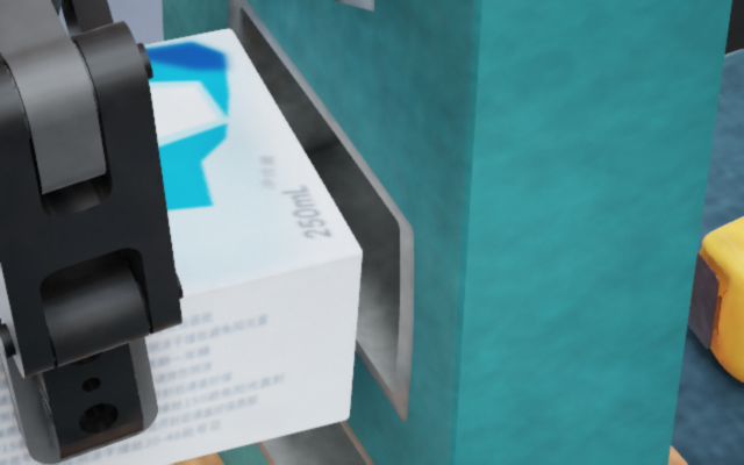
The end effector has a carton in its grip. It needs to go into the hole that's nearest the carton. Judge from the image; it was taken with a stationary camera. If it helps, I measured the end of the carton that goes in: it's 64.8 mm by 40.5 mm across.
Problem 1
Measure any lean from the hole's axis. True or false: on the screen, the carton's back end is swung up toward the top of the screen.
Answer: True

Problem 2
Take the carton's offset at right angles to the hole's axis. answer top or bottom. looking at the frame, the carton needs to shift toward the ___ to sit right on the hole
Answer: top

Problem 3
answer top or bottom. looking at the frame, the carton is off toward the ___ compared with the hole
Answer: bottom

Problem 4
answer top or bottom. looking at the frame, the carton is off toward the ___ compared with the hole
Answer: bottom
